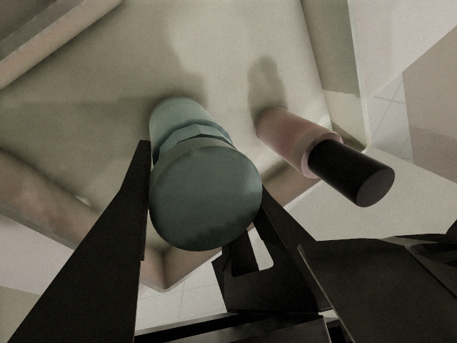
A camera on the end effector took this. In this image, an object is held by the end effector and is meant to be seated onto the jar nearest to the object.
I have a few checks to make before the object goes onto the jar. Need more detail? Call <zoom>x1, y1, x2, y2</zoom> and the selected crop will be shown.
<zoom>80, 100, 260, 280</zoom>
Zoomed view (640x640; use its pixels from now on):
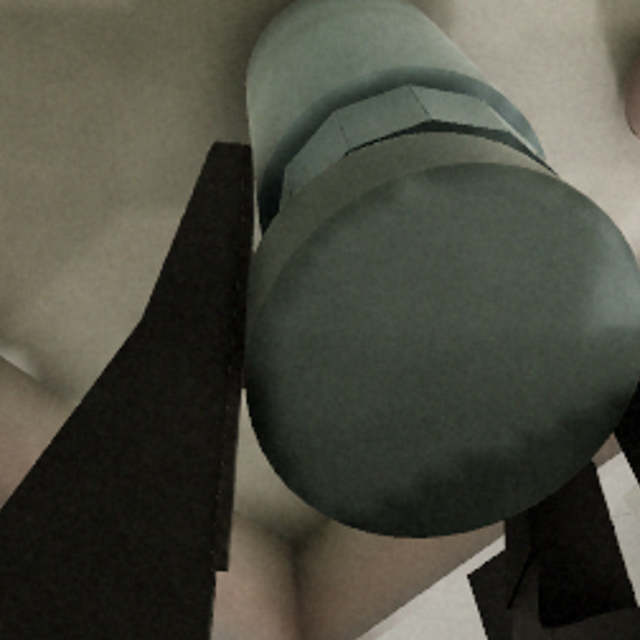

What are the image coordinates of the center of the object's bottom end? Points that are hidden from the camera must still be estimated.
(429, 305)

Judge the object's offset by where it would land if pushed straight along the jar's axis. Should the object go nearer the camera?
Yes

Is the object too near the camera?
No

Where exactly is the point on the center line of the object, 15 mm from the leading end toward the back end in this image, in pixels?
(466, 366)

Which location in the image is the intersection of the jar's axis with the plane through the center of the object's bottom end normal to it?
(447, 281)

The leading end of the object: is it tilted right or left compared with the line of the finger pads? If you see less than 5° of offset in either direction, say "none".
none

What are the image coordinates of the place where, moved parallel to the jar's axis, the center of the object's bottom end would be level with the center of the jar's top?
(420, 285)

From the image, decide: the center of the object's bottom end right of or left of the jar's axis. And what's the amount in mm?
left, 3.0 mm

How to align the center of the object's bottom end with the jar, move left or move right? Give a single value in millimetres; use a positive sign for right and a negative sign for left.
3.0

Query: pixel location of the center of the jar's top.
(437, 261)

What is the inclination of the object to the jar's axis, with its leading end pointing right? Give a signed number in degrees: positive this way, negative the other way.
-4

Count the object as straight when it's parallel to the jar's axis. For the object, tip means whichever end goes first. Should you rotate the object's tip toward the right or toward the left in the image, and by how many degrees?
Toward the right, 4°

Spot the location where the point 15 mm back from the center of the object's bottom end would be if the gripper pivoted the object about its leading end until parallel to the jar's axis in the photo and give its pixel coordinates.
(463, 384)

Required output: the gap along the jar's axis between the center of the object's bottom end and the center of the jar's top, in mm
4.8 mm

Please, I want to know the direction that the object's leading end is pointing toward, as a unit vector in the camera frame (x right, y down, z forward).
[-0.36, -0.35, 0.86]

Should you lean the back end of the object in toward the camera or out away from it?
away

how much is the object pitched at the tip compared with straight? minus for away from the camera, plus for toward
-7°

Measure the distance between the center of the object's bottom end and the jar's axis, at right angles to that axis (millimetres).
3.7 mm
